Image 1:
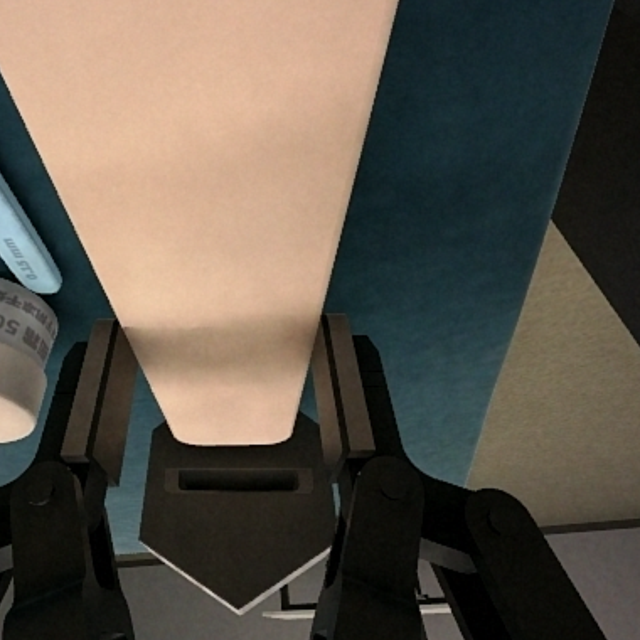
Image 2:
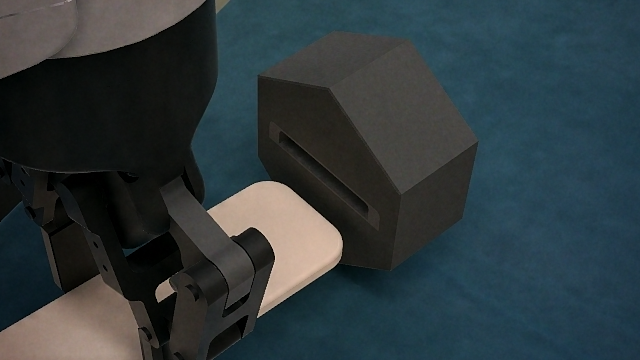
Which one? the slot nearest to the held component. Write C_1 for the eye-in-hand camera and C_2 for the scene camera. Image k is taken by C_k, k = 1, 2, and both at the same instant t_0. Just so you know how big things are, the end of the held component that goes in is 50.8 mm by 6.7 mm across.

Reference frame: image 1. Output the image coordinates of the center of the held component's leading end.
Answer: x=233, y=438
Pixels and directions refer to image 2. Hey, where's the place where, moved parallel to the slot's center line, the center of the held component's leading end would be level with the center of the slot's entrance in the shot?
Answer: x=324, y=203
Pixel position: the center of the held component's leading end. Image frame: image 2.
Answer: x=312, y=211
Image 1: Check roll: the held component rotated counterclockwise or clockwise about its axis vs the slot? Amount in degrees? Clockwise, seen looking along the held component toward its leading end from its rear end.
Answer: Counterclockwise, 1 degree
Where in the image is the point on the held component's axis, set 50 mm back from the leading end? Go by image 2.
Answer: x=216, y=270
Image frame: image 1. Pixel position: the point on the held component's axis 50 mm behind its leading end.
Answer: x=228, y=394
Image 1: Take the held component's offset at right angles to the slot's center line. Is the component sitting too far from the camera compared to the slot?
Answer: Yes
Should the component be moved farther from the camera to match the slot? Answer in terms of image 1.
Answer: No
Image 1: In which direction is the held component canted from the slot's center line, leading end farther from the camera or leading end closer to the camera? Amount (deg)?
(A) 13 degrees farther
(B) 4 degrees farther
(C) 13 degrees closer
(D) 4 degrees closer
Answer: B
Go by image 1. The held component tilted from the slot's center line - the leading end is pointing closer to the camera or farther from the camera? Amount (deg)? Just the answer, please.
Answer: Farther, 4 degrees
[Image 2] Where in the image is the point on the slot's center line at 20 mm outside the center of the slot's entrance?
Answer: x=284, y=198
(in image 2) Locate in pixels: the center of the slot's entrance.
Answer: x=322, y=173
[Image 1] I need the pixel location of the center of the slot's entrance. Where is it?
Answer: x=238, y=480
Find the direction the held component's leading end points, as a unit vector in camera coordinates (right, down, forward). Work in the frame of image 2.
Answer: [0.73, -0.44, 0.51]
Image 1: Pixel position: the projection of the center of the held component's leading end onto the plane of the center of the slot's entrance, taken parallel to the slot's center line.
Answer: x=233, y=443
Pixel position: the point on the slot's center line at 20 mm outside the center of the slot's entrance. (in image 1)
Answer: x=237, y=465
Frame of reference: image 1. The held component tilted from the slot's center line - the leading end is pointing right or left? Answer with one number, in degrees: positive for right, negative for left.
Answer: 1
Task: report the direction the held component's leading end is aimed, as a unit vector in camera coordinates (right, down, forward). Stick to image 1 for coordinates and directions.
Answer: [0.03, 0.54, 0.84]
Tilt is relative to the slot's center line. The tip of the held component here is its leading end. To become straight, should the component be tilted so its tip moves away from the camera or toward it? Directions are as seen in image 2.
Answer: It should be tilted so its tip moves toward the camera.
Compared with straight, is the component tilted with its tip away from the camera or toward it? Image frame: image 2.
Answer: It's tilted with its tip away from the camera.
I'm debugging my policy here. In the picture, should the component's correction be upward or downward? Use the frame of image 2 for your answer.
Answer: Upward
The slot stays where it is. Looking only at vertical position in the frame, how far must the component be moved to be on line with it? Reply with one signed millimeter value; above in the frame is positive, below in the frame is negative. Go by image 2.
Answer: +10.4 mm
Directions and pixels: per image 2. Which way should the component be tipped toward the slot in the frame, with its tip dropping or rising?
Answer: rising
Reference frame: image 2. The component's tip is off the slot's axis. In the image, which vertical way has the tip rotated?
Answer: Down
